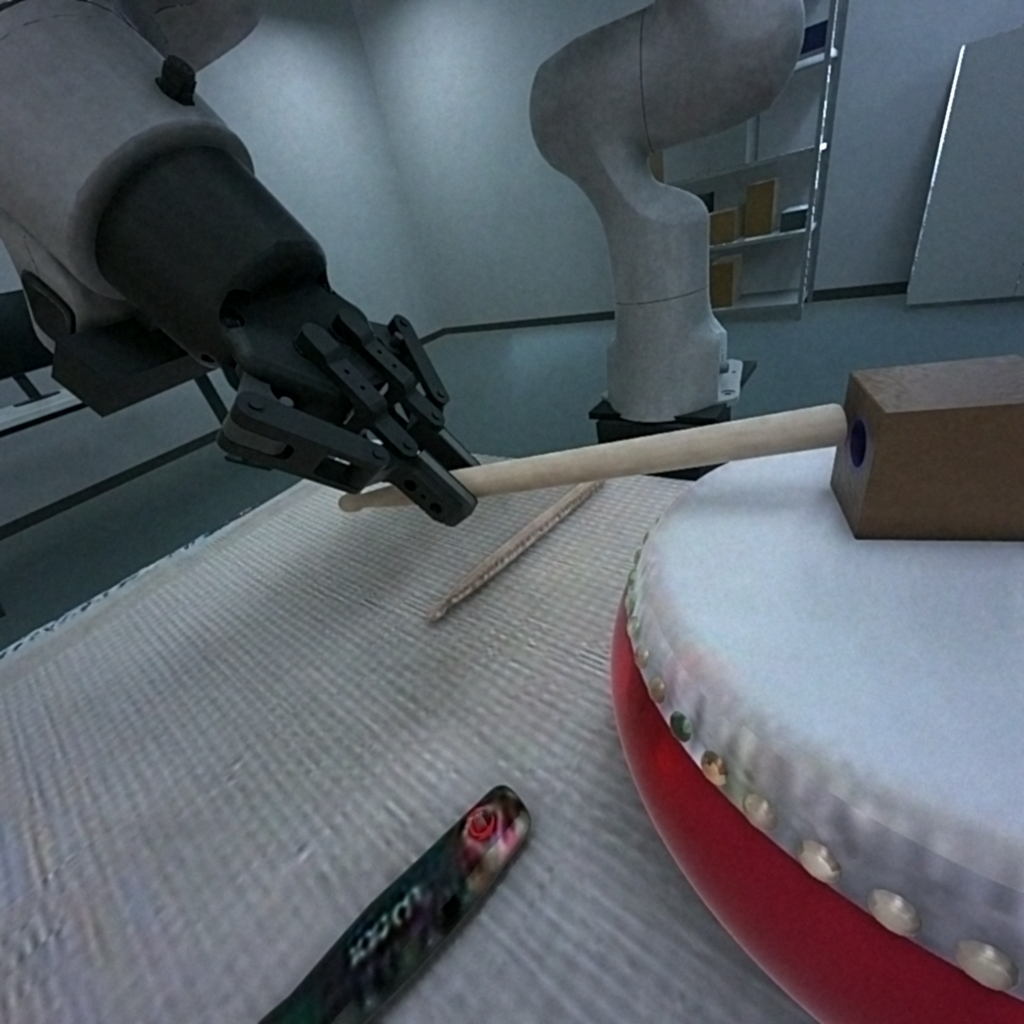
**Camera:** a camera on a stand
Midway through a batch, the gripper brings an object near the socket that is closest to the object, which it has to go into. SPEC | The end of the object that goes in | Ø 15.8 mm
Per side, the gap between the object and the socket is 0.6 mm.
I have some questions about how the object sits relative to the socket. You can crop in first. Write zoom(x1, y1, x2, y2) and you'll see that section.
zoom(690, 280, 940, 530)
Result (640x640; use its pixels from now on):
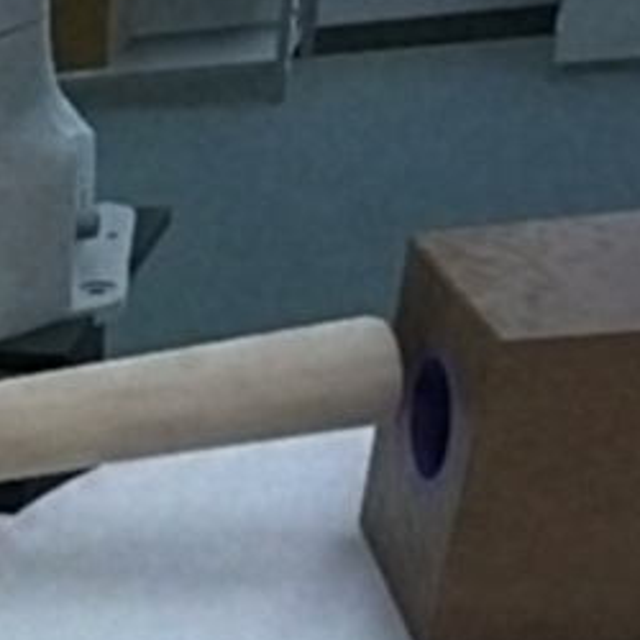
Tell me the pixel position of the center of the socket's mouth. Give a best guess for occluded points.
[429, 419]
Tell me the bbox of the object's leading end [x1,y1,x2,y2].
[373, 315, 405, 421]
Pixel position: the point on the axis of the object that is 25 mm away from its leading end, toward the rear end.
[192, 399]
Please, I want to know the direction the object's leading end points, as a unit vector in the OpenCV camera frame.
[0.91, -0.11, -0.40]
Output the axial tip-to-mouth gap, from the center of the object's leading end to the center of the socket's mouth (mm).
3.0
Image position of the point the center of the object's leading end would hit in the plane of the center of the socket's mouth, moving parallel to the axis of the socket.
[414, 367]
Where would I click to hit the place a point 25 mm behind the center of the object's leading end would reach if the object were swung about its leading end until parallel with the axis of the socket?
[192, 381]
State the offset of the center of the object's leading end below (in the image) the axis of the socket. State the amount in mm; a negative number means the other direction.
-7.4
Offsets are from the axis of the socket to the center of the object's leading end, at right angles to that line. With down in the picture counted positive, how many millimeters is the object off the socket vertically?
-7.4 mm
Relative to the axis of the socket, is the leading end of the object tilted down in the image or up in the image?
Up
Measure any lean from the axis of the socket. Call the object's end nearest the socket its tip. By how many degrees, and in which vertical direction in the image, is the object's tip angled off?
6° up
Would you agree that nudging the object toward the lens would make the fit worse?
No
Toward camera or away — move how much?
7.2 mm toward the camera.
